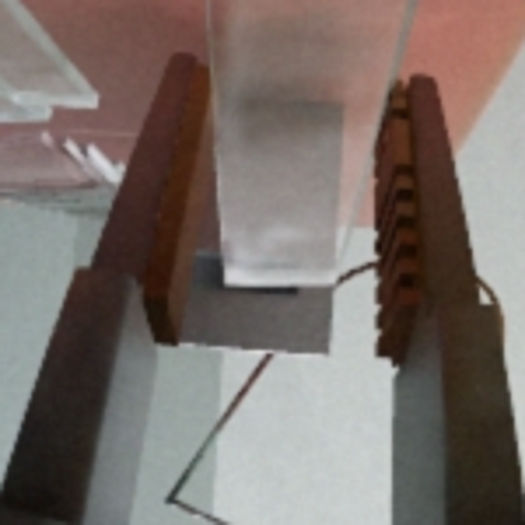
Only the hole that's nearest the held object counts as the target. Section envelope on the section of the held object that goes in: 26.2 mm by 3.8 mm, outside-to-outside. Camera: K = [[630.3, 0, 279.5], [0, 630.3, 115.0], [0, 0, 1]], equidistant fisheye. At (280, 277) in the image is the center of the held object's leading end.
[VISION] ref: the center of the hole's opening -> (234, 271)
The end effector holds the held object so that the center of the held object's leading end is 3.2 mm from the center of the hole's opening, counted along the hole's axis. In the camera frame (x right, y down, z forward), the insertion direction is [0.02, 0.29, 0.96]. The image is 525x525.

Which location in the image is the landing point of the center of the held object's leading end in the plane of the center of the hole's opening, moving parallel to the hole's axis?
(280, 278)
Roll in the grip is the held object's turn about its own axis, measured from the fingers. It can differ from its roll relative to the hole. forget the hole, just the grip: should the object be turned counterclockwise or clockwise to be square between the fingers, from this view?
clockwise
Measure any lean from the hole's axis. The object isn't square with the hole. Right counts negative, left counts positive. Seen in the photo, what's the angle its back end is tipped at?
-3°
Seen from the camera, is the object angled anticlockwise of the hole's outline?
Yes
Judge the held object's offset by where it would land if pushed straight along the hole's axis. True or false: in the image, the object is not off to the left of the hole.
True
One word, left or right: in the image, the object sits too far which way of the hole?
right
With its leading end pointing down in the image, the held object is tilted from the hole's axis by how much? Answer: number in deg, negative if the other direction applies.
22
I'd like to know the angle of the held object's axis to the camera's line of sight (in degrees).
24°
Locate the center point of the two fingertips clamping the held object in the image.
(300, 104)
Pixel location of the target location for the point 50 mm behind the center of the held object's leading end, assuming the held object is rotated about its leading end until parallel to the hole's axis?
(274, 267)
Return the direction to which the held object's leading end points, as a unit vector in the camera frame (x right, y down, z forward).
[-0.04, 0.62, 0.78]
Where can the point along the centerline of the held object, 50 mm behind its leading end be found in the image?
(292, 159)
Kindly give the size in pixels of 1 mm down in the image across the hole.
4.1
